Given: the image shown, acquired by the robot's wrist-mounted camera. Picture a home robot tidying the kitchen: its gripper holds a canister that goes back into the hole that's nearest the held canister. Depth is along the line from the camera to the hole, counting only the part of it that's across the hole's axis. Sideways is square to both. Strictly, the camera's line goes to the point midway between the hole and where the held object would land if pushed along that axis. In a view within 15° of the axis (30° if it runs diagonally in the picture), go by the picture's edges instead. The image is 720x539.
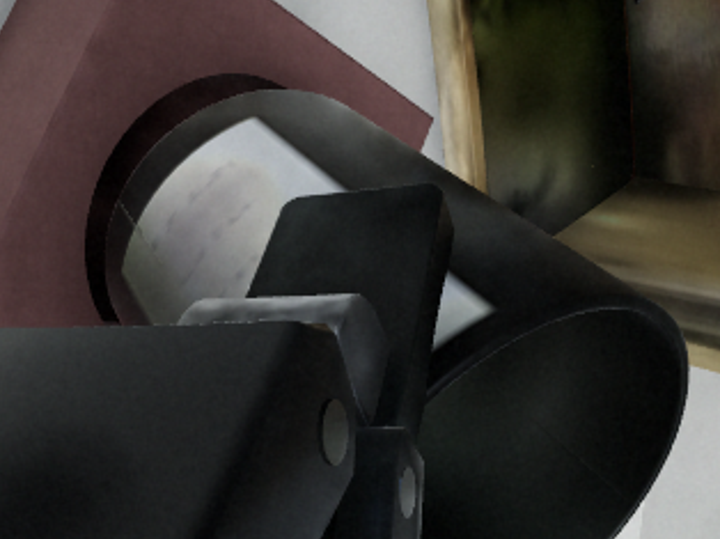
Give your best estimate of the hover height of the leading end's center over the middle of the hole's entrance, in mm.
10.2 mm

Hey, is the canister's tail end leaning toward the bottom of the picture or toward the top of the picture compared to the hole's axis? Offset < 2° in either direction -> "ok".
down

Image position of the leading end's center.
(254, 235)

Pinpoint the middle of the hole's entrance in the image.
(226, 230)

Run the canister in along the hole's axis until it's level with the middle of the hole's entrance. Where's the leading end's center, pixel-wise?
(225, 224)

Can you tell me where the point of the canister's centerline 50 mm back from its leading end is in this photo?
(384, 376)

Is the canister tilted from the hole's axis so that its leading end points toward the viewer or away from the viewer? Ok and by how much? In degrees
away, 6°

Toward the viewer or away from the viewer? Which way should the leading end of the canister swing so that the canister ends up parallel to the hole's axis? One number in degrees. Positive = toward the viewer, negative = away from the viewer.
6
